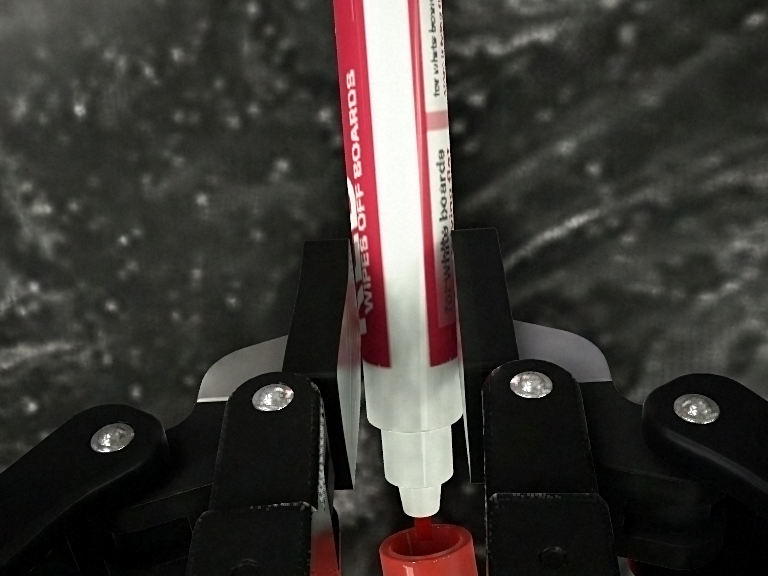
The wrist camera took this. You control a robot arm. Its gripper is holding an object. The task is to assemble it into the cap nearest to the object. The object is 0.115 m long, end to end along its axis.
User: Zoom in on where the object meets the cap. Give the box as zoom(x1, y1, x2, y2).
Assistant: zoom(300, 340, 520, 560)
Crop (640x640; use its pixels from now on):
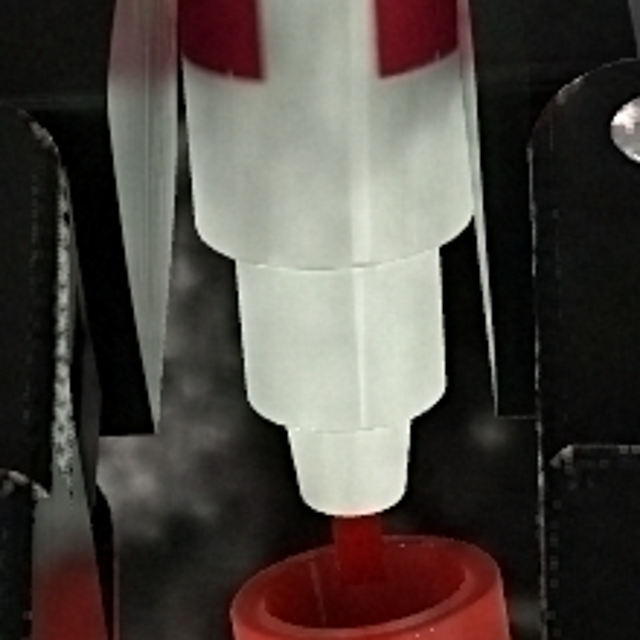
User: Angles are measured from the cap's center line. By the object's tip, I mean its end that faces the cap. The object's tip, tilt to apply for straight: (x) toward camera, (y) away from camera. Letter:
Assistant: x
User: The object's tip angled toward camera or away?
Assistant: away
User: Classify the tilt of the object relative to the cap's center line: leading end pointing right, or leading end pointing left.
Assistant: left
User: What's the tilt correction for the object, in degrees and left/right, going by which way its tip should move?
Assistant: 4.8° right
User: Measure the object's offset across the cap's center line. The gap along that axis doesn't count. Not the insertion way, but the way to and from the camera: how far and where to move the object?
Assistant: 2 mm farther from the camera
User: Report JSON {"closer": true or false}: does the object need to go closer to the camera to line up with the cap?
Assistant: {"closer": false}
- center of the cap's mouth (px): (364, 586)
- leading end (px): (359, 573)
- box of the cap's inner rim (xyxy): [263, 546, 465, 629]
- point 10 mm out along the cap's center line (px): (339, 432)
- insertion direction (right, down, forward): [0.16, 0.98, 0.10]
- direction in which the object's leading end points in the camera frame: [0.07, 0.97, 0.22]
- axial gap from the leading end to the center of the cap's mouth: 0.001 m
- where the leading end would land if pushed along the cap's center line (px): (363, 596)
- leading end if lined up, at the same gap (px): (360, 563)
